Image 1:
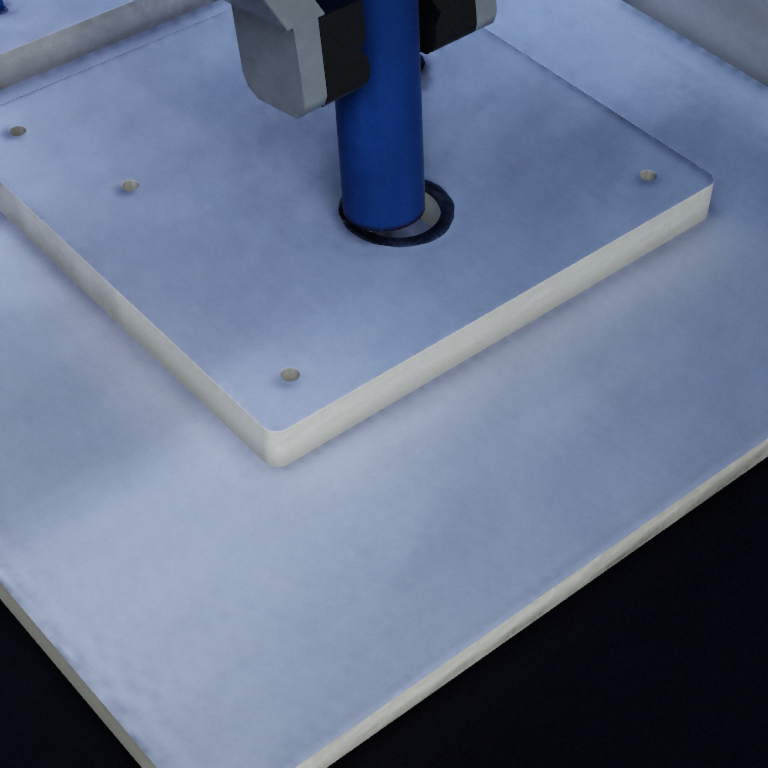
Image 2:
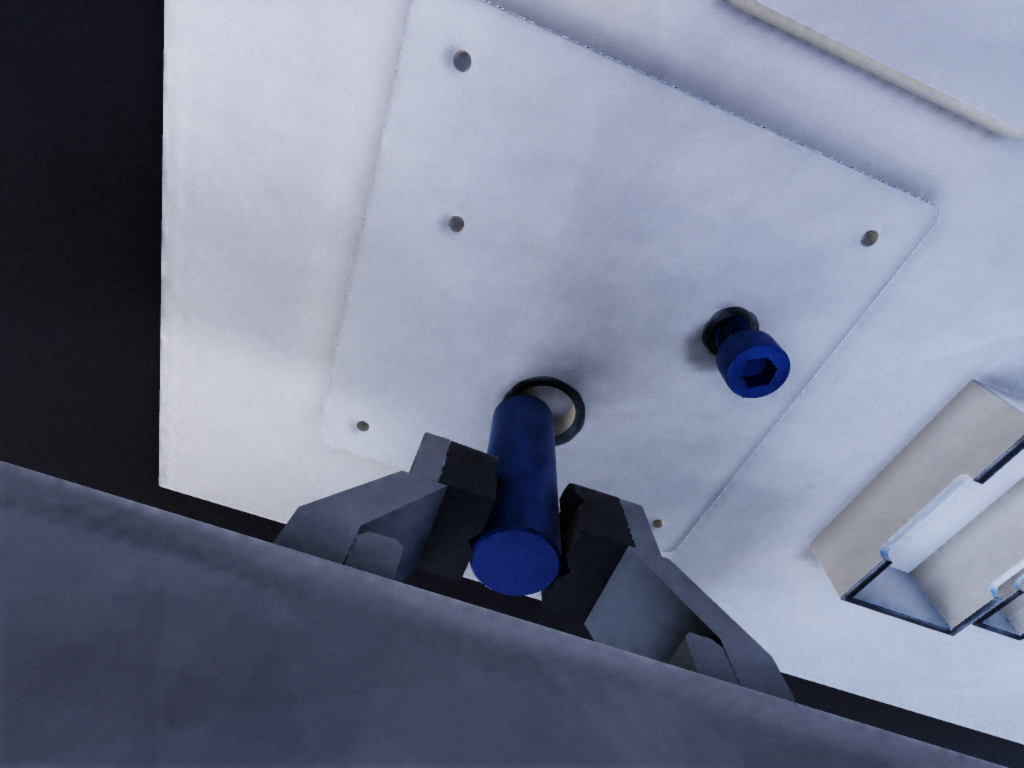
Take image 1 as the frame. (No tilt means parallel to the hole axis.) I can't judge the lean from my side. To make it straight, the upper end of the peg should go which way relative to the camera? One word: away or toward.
toward
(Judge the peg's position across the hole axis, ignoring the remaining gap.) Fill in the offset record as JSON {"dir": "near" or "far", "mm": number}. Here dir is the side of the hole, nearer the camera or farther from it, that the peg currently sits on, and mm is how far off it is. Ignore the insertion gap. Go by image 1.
{"dir": "near", "mm": 4}
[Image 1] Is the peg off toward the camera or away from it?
toward
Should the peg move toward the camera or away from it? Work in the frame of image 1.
away
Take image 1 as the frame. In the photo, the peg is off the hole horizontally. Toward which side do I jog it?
The right side
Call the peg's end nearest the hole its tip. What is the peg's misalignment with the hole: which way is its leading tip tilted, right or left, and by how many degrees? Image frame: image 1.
Right, 4 degrees
